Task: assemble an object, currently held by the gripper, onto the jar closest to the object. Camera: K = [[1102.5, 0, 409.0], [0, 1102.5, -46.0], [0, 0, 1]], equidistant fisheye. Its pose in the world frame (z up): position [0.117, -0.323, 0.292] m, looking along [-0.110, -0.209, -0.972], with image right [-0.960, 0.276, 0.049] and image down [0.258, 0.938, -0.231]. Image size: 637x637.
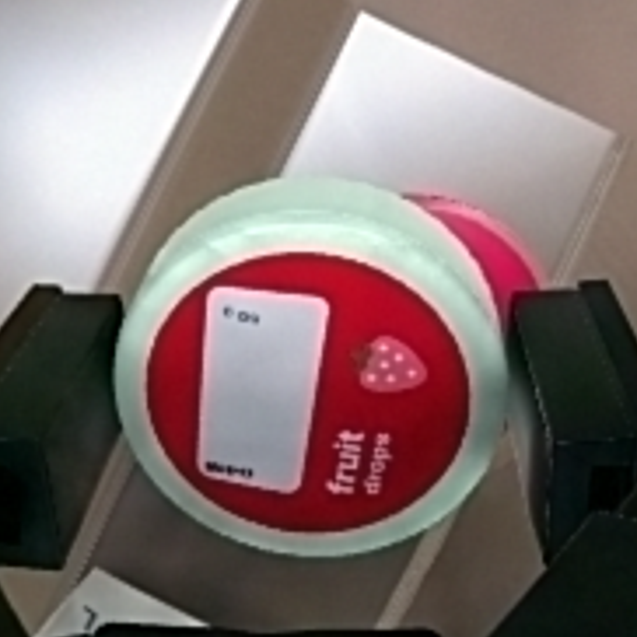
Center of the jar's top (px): [421, 351]
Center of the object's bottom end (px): [316, 348]
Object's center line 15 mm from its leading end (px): [309, 394]
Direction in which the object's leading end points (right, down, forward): [-0.02, -0.09, 1.00]
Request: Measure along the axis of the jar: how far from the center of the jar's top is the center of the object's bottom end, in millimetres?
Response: Unclear from nearly end-on: roughly 2 to 21 mm. A side view would help.
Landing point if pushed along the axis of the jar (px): [318, 340]
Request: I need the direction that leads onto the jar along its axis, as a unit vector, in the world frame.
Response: [0.00, 0.00, -1.00]
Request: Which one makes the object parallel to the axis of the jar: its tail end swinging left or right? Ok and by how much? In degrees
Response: Right, 1°
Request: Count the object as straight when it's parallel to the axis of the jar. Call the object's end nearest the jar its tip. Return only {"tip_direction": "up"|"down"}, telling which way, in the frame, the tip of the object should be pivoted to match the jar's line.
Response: {"tip_direction": "down"}
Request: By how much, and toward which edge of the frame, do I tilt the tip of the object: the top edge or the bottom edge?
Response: 18° toward the bottom edge
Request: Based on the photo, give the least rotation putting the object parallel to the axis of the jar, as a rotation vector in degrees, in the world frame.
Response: [17, -6, 0]
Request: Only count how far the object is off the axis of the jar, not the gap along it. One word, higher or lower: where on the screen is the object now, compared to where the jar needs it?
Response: higher
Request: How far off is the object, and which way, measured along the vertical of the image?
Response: 2 mm toward the top
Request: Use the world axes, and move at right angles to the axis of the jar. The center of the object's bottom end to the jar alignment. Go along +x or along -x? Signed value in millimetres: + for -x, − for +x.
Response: 15
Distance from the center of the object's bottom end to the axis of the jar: 17 mm
